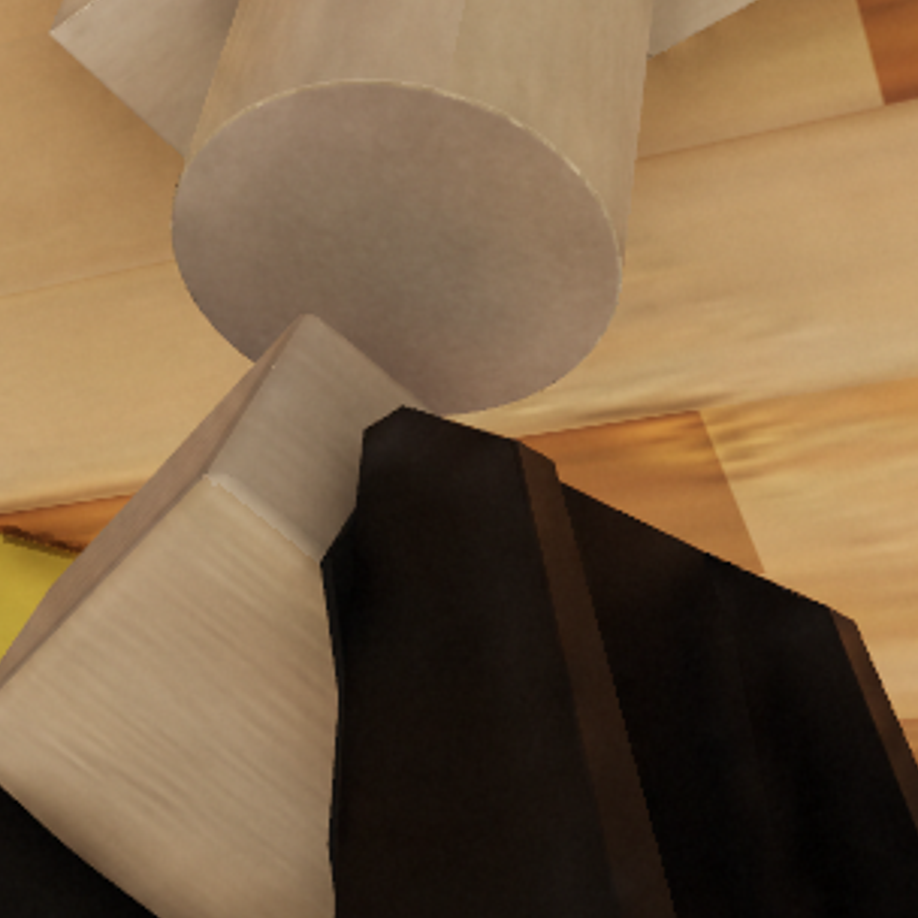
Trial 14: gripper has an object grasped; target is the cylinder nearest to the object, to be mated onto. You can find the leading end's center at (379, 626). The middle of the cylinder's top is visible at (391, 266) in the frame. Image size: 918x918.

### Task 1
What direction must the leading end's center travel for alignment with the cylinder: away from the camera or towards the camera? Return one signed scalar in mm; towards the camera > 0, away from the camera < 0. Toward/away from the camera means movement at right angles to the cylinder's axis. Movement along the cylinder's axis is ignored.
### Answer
2.5
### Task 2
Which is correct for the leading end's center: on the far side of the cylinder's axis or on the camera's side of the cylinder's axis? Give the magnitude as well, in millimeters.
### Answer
Far side, 2.5 mm
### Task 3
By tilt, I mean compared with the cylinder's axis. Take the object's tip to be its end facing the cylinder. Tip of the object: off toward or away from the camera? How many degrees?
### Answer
Away, 11°
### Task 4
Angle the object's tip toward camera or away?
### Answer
toward
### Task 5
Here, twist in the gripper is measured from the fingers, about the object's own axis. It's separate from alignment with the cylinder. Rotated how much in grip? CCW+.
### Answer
+10°
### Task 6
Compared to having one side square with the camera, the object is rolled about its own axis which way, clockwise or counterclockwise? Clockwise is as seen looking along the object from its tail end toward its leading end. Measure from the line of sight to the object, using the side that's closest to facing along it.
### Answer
Clockwise
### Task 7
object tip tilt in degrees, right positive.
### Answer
11
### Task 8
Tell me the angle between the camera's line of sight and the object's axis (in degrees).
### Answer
46 degrees
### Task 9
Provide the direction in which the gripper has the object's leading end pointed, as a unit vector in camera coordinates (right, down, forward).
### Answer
[0.35, -0.58, 0.73]
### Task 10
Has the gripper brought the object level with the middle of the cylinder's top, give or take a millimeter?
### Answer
No
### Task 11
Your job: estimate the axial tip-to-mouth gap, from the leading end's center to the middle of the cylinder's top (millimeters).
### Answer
25.8 mm
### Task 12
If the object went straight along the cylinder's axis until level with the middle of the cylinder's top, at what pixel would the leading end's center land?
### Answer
(442, 304)
